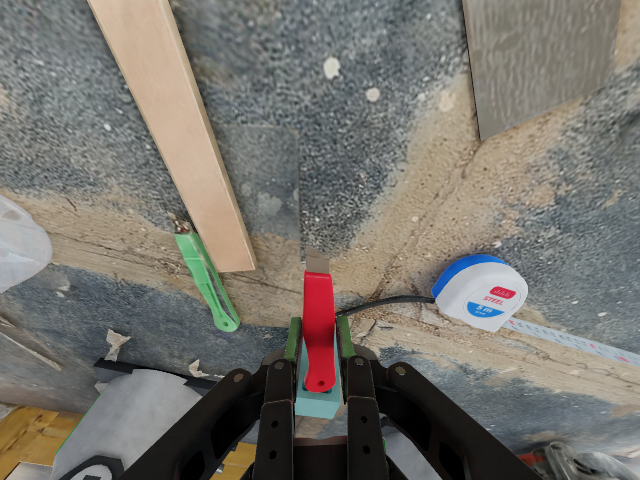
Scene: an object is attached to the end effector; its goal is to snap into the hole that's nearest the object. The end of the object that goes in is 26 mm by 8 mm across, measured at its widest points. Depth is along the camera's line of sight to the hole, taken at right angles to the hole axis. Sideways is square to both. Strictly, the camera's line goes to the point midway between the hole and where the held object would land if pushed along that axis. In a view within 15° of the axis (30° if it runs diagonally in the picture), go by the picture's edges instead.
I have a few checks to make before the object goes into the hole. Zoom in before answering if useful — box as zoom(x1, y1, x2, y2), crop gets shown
zoom(270, 310, 400, 440)
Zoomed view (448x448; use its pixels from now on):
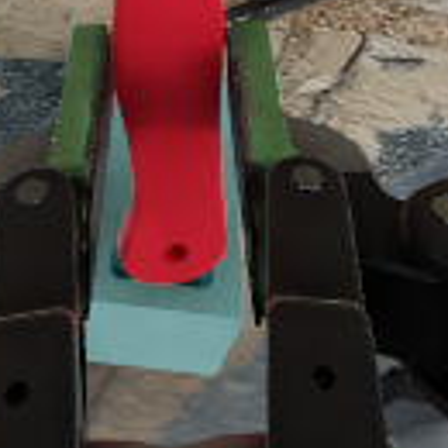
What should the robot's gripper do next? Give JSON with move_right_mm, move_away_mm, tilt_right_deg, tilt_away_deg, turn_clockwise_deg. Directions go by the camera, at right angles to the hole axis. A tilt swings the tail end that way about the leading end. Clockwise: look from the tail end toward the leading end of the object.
{"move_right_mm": -3.3, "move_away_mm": 6.3, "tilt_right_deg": 13, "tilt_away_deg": 1, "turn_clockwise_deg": 9}
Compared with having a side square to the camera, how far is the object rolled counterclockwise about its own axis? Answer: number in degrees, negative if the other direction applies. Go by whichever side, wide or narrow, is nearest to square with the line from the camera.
6
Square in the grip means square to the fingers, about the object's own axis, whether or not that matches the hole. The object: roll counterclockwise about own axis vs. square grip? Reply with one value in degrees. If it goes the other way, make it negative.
7
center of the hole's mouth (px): (162, 263)
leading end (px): (173, 270)
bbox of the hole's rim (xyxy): [109, 237, 213, 289]
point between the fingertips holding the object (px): (170, 71)
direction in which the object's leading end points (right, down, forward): [0.02, 0.89, 0.46]
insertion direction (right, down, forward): [-0.19, 0.84, 0.51]
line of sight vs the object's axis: 28 deg
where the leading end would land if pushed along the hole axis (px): (164, 294)
